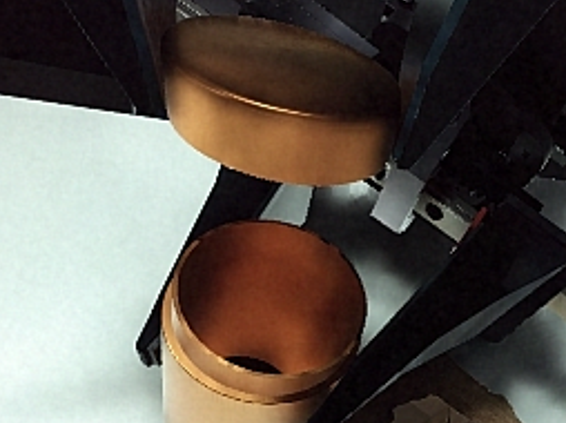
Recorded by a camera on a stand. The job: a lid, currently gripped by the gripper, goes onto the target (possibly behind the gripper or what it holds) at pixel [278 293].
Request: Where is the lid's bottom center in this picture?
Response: x=288, y=127
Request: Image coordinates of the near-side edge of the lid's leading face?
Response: x=264, y=180
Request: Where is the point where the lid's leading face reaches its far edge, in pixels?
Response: x=305, y=88
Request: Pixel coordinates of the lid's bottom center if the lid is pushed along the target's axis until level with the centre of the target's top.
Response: x=272, y=190
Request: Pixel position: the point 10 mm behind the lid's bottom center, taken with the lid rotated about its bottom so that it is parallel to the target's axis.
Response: x=301, y=74
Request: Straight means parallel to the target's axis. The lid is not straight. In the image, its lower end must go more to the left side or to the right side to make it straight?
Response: left
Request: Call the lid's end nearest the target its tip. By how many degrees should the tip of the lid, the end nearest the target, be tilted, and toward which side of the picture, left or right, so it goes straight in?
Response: 9° to the left
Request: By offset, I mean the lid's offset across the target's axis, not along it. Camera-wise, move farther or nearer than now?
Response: Nearer
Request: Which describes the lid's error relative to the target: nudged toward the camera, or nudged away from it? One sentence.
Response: It's nudged away from the camera.
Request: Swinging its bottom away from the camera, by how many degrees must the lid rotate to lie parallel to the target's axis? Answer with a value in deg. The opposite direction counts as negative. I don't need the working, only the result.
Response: +13
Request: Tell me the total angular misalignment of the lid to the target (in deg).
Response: 16°
